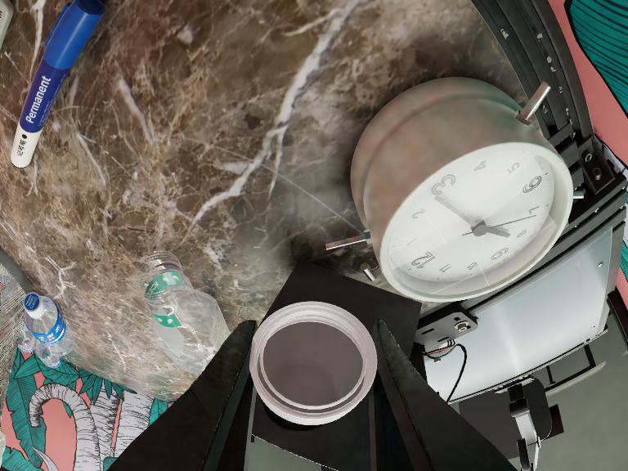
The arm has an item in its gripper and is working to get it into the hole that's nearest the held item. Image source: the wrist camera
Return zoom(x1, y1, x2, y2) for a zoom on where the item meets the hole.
zoom(230, 290, 410, 470)
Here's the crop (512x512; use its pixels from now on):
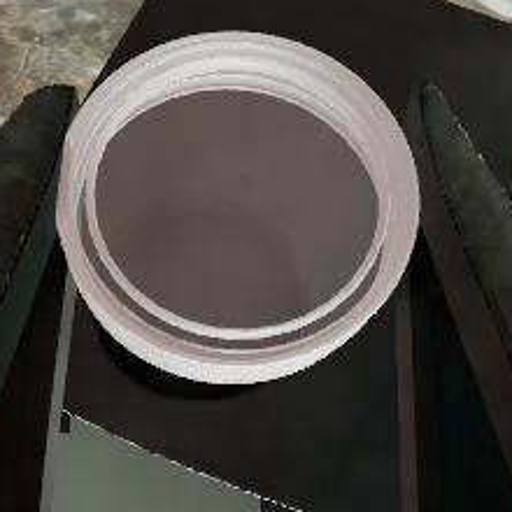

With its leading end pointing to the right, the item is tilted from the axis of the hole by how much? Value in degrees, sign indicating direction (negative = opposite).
-1

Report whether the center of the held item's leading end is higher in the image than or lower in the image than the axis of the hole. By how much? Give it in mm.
lower, 4.3 mm

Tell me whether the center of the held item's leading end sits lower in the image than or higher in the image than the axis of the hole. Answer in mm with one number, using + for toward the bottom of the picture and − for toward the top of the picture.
4.3

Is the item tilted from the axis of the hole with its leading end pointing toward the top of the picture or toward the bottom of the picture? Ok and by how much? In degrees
up, 1 deg

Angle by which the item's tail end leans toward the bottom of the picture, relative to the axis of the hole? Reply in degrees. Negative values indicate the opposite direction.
1
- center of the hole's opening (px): (198, 295)
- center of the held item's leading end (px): (231, 225)
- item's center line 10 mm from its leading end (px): (236, 200)
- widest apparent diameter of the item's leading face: 325 px
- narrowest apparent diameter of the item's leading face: 299 px
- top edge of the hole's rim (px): (201, 195)
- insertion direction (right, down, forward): [-0.06, 0.70, 0.71]
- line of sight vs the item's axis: 17 deg
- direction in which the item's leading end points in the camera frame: [-0.07, 0.69, 0.72]

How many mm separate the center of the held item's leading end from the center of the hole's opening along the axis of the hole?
Hard to tell from nearly end-on: roughly 56 to 73 mm. A side view would help.
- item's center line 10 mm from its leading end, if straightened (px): (235, 199)
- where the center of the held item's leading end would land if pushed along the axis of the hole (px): (215, 316)
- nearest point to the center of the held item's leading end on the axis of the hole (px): (204, 193)
